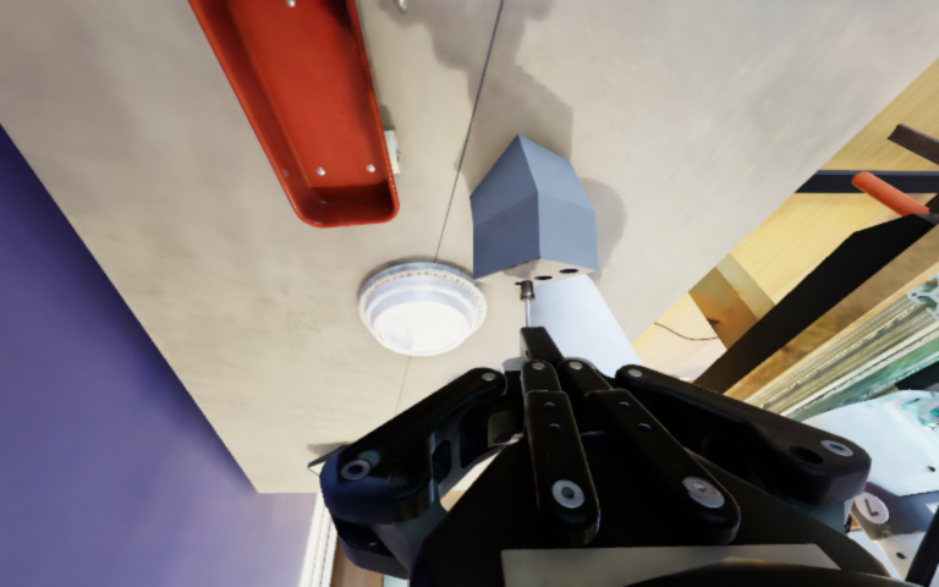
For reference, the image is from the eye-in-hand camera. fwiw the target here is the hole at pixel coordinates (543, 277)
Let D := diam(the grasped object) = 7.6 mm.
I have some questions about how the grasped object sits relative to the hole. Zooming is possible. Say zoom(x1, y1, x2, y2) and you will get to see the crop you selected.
zoom(480, 240, 610, 370)
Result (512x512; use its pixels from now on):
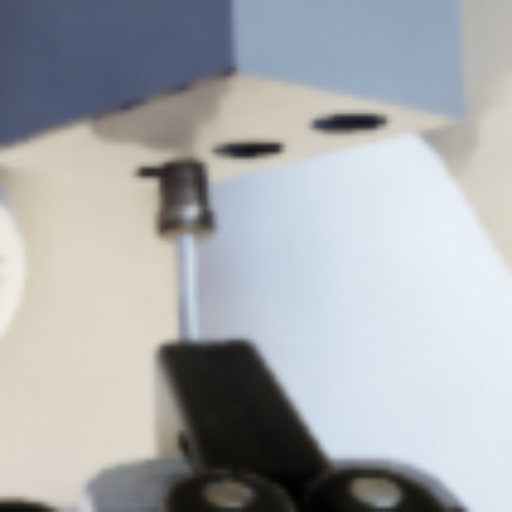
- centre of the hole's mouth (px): (248, 149)
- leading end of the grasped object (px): (182, 168)
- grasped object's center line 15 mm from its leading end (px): (188, 276)
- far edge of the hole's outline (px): (248, 157)
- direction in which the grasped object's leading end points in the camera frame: [0.00, -0.94, 0.34]
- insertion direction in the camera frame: [0.01, -0.98, 0.18]
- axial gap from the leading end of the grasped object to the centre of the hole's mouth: 3 mm
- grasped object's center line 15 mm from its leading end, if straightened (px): (185, 281)
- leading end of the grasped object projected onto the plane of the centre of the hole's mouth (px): (182, 146)

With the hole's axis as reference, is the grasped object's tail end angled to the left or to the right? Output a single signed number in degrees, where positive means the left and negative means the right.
-2

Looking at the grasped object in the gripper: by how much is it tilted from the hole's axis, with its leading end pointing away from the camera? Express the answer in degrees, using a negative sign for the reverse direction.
9

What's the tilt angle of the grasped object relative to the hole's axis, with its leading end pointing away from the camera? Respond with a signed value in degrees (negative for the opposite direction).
9

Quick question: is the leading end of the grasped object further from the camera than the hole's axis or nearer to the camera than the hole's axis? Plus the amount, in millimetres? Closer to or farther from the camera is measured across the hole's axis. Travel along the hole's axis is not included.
Hard to tell from this view: probably between 12 mm nearer and 0 mm. I'd look again from closer, or from another side.
